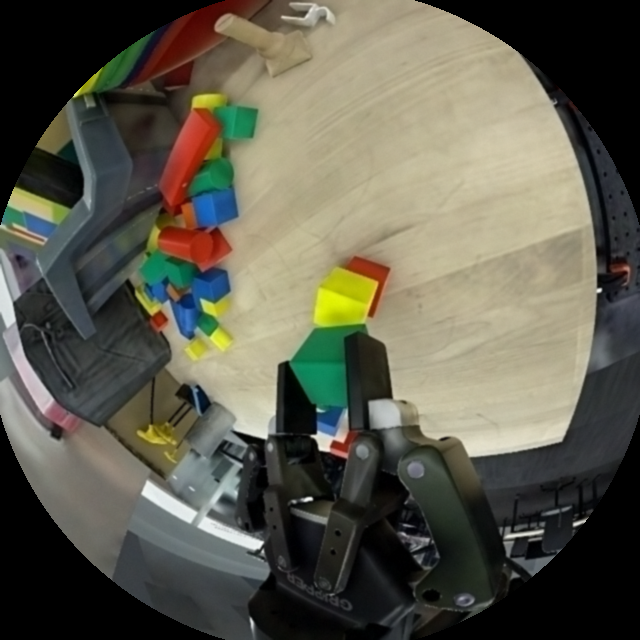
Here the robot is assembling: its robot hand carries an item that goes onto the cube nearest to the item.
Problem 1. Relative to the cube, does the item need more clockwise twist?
Yes.
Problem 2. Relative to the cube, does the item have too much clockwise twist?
No.
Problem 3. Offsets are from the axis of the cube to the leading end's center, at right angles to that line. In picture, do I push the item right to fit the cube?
No
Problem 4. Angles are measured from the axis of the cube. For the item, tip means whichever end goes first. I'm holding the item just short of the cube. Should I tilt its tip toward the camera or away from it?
Toward the camera.
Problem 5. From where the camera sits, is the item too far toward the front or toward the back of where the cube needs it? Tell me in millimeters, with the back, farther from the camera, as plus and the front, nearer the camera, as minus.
+1.7 mm
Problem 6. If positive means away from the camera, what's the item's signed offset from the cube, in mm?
+1.7 mm
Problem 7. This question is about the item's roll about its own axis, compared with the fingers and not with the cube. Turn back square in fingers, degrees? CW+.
-19°
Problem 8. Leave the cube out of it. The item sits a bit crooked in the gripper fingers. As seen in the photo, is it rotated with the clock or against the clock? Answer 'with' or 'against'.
with
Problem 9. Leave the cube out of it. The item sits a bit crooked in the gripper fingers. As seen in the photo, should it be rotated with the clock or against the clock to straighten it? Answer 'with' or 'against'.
against
